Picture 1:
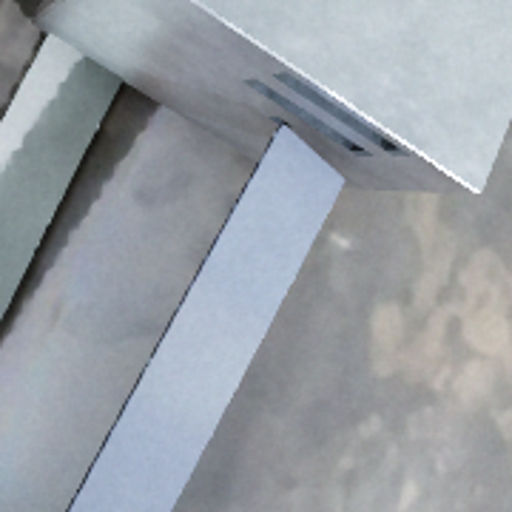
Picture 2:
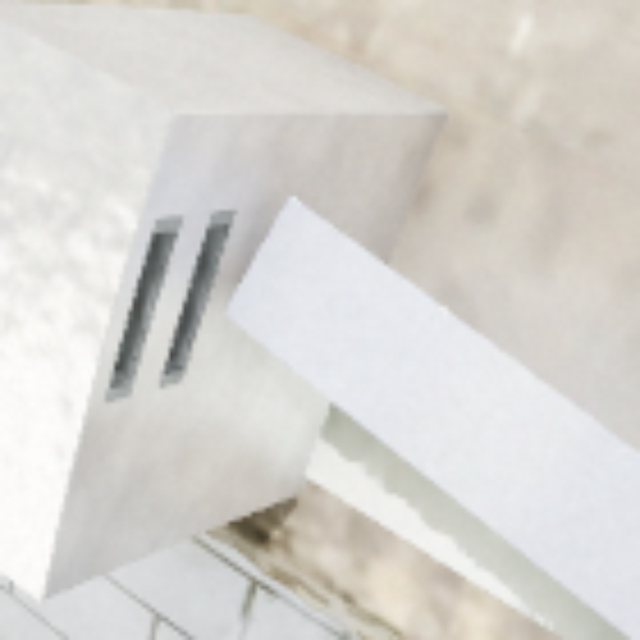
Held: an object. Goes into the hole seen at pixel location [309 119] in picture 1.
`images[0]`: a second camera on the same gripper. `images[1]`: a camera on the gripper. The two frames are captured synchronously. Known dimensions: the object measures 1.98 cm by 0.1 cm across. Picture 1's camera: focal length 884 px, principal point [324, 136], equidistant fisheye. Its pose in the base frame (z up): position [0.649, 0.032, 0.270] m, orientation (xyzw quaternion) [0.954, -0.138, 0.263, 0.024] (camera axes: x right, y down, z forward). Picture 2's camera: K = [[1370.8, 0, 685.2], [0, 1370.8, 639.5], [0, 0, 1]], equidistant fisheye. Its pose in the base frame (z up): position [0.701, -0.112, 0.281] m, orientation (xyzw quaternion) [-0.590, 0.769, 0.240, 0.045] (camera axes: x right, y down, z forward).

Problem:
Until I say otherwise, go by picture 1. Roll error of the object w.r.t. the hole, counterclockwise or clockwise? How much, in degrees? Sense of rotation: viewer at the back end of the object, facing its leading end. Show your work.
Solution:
Across its leading end, its midline runs from [281, 123] to [343, 179]
Matched to the hole, that would run from [275, 123] to [349, 179]
So it's rolled about 12° clockwise
Answer: clockwise, 12 deg
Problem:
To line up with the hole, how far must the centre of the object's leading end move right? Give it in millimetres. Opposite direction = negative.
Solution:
-3.3
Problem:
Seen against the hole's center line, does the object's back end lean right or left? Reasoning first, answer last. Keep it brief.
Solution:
Leading end at [313, 152]
50 mm back along its center line: [188, 384]
If it were straight, that would be at [201, 391]
The difference has a component of 14.4 px left
At about 5.54 px/mm, that's 14.4 / 5.54 = 2.6 mm
Its back end leans asin(2.6 / 50) = 3° that way, so its leading end points right
Answer: left
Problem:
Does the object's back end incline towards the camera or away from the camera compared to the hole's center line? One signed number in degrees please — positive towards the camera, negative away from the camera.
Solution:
5
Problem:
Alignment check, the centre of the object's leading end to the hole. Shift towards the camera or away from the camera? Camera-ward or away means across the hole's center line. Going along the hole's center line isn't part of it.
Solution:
towards
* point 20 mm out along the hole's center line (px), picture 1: [262, 217]
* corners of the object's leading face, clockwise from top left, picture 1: [280, 123], [283, 123], [345, 179], [341, 179]
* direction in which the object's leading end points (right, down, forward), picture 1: [0.44, -0.82, 0.35]
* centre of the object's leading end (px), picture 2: [257, 256]
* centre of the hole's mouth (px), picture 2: [195, 300]
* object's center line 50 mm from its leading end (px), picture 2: [515, 454]
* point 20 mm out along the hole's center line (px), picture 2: [298, 364]
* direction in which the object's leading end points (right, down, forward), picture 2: [-0.78, -0.61, 0.15]
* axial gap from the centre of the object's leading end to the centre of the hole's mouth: 2.7 mm
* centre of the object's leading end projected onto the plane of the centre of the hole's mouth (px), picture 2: [244, 248]
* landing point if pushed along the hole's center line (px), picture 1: [319, 140]
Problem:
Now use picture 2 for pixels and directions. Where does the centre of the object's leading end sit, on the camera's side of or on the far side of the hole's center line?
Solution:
far side
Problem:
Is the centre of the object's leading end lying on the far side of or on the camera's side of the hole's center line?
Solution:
far side
